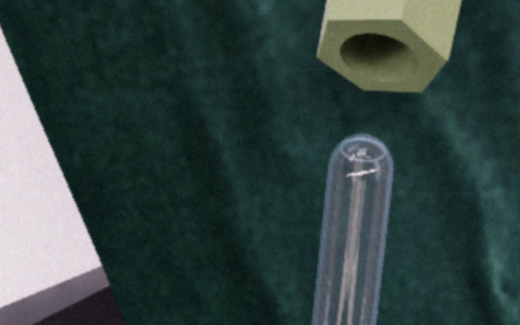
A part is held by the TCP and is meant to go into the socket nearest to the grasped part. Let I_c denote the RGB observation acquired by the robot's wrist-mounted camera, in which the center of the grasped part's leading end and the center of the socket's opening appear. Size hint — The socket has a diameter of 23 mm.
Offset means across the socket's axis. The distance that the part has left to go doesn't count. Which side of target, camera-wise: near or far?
Near.

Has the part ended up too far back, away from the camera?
No

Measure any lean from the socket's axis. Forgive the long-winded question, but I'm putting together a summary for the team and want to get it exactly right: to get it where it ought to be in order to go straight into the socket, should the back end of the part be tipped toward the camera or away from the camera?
Away

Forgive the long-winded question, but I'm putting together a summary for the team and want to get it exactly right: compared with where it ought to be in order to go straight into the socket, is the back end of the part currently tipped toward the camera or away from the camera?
Toward

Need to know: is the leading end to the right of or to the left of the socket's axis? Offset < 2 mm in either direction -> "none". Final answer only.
none

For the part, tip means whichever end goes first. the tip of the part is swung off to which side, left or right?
left

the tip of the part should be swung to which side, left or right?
right
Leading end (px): (364, 137)
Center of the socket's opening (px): (379, 59)
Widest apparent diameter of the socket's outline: 81 px
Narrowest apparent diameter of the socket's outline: 46 px
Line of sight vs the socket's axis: 62.8°
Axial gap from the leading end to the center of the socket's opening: 21.8 mm
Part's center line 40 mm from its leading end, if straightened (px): (336, 277)
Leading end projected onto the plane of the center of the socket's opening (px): (380, 56)
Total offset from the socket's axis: 1.7 mm
